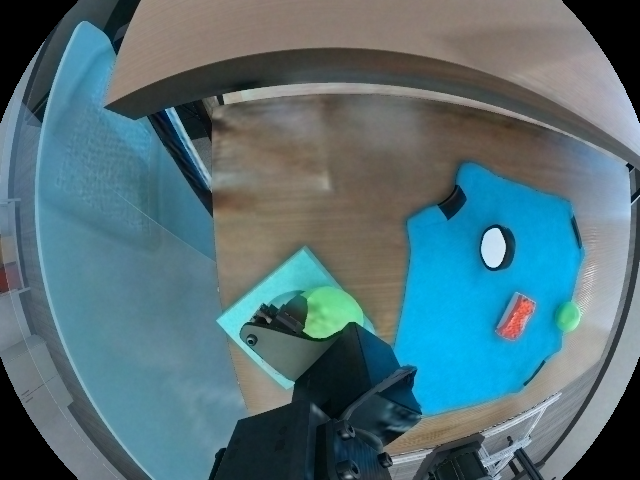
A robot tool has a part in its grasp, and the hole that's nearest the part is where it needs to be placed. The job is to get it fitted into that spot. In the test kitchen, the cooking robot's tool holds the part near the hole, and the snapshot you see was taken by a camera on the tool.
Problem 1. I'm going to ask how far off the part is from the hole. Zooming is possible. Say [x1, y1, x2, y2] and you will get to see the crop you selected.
[230, 220, 440, 430]
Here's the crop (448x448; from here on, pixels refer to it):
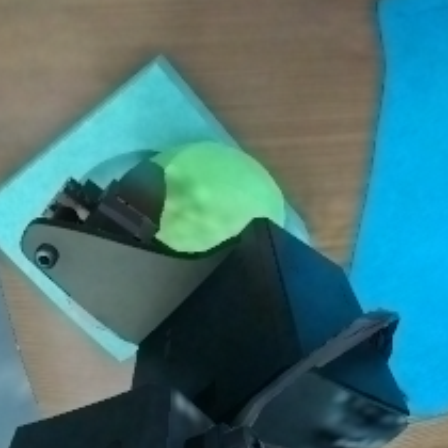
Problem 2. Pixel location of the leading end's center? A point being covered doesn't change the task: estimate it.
[200, 219]
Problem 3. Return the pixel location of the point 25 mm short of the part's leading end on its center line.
[200, 251]
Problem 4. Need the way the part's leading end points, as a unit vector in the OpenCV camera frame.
[0.02, -0.10, 0.99]
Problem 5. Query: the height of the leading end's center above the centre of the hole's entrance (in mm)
2.7 mm
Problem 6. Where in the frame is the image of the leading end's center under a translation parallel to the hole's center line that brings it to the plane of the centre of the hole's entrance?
[200, 216]
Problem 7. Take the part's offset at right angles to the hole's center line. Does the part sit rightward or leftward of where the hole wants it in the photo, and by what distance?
Rightward, 20.3 mm
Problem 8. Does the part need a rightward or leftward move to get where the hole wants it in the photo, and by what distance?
Leftward, 20.3 mm
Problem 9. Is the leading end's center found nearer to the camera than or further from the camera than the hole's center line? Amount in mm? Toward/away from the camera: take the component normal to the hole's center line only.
Nearer, 9.3 mm
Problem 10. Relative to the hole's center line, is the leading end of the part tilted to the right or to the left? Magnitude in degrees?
Left, 0.4°
